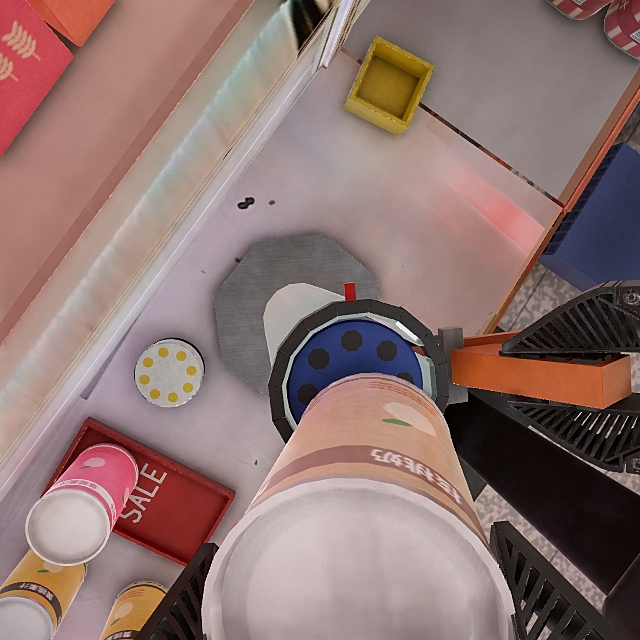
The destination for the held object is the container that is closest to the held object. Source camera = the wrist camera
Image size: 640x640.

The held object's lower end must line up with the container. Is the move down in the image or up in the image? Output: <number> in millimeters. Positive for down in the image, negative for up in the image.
-18.5
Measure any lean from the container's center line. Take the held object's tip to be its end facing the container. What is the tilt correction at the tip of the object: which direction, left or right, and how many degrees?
Left, 14.9°
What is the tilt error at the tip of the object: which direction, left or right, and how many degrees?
Right, 14.9°
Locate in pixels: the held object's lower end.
(372, 449)
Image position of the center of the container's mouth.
(360, 391)
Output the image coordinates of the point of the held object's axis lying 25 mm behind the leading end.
(370, 473)
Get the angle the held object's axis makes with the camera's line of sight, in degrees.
19.0
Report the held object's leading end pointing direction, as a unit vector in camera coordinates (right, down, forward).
[0.13, -0.09, 0.99]
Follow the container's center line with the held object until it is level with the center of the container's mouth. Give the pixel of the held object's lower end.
(362, 433)
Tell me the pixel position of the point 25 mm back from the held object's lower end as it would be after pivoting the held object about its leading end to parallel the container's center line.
(388, 474)
